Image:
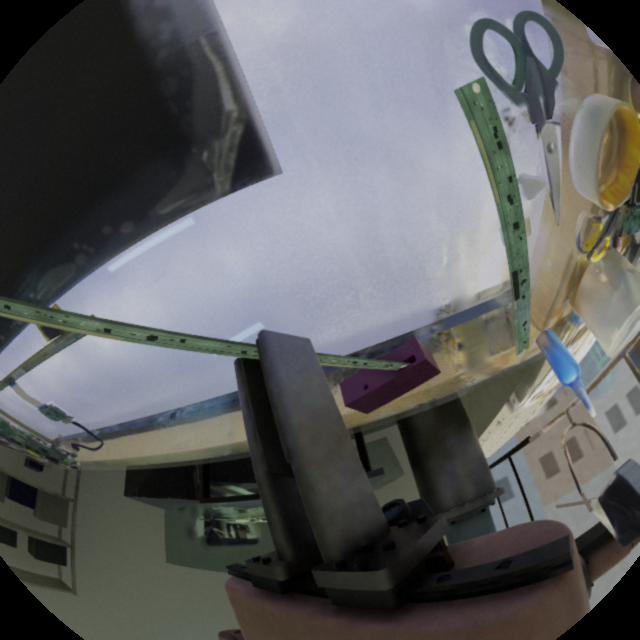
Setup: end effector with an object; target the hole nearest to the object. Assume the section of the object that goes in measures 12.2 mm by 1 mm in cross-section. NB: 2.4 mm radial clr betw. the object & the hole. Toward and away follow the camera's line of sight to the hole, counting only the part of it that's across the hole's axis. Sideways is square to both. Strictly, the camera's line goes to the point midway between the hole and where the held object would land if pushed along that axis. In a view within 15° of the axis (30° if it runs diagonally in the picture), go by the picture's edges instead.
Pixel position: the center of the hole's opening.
[406, 363]
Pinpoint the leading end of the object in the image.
[403, 366]
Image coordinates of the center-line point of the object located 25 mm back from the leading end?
[386, 365]
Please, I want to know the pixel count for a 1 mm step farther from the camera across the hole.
1.1
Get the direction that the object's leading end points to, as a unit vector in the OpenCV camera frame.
[0.71, 0.17, 0.68]
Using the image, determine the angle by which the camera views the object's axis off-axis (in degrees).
28
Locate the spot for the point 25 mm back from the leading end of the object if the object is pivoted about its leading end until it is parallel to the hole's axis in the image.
[387, 355]
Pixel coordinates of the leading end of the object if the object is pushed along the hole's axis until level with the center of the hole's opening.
[404, 367]
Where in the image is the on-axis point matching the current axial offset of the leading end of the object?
[404, 362]
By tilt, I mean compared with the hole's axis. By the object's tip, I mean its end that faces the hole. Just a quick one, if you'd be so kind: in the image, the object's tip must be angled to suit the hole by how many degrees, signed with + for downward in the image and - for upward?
+14°
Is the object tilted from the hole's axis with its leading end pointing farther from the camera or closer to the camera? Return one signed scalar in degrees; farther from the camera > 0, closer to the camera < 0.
8
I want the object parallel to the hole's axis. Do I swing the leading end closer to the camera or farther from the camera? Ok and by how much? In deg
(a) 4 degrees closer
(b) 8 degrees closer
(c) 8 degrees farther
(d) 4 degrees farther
b
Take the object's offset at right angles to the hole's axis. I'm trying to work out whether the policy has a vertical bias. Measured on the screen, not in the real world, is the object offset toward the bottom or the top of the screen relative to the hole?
Bottom
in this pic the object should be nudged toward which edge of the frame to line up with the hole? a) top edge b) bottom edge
a
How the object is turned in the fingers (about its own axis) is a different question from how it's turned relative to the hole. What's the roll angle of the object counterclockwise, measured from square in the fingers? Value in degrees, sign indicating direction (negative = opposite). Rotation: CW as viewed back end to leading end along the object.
-10
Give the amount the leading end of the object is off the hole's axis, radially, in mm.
3.7
